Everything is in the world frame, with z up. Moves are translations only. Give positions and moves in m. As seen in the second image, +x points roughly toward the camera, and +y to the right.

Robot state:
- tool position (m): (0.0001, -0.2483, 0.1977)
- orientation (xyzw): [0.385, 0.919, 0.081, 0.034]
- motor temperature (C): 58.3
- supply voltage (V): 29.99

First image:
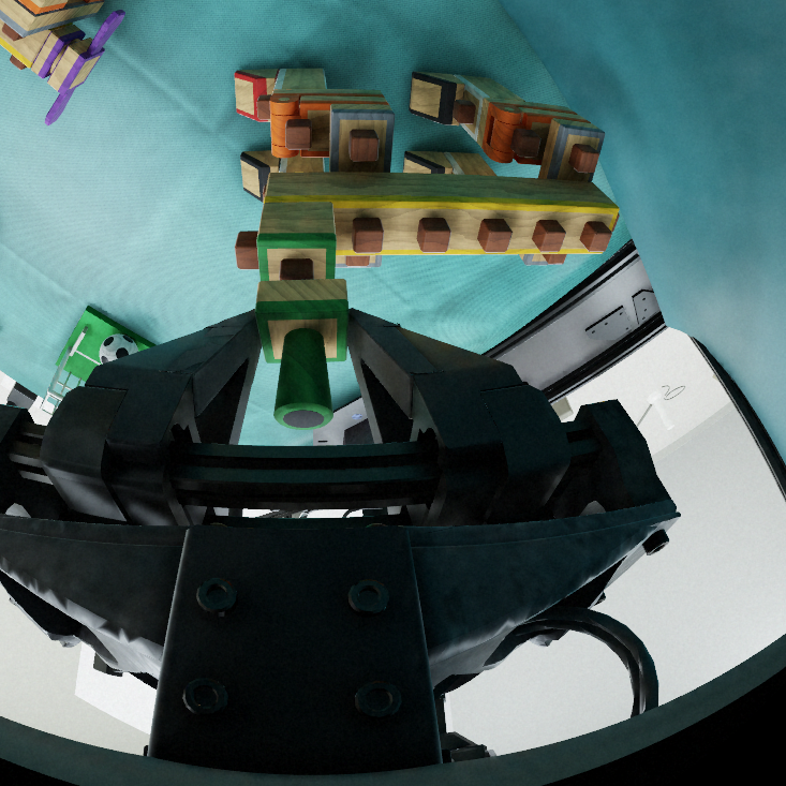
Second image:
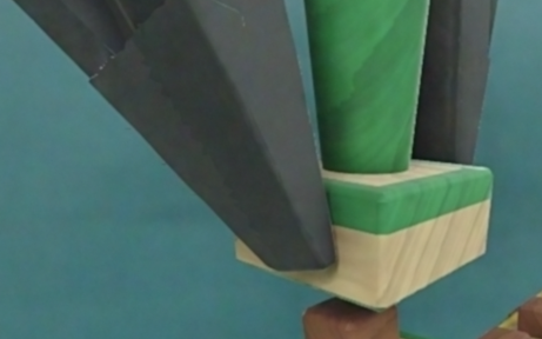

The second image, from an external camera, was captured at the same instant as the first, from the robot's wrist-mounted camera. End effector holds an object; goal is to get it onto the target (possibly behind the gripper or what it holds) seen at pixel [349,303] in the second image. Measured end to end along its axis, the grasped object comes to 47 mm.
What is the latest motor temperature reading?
58.3 C
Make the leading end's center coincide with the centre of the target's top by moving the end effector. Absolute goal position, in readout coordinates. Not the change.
(0.0007, -0.2519, 0.1901)
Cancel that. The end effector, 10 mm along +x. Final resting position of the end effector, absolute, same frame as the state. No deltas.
(0.0101, -0.2483, 0.1977)
